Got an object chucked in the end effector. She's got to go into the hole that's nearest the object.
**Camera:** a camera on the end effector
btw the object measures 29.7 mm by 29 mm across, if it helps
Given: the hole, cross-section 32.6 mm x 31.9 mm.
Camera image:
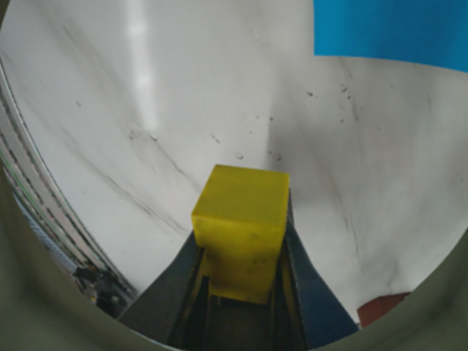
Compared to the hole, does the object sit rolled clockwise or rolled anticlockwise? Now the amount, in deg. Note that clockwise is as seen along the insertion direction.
clockwise, 9°
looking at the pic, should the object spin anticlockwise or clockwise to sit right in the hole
anticlockwise
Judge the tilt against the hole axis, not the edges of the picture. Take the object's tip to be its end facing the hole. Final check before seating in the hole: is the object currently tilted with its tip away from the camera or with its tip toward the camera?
It is tilted with its tip 7° toward the camera.
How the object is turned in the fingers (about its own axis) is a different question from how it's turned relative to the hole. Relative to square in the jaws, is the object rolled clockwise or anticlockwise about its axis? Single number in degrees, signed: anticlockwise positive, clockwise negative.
-9
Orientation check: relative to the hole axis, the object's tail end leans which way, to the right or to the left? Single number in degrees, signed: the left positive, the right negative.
1
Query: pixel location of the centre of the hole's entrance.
x=250, y=279
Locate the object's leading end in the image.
x=242, y=275
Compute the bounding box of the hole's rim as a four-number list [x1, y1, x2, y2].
[217, 252, 280, 308]
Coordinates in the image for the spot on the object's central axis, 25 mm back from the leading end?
x=243, y=247
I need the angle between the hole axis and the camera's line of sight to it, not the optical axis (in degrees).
21°
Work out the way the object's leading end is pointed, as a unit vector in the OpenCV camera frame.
[0.02, 0.79, 0.61]
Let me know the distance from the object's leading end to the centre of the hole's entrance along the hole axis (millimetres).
6.9 mm
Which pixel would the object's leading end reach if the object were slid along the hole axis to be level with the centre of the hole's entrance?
x=242, y=280
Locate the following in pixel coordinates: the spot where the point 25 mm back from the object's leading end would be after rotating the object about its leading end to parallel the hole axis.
x=243, y=254
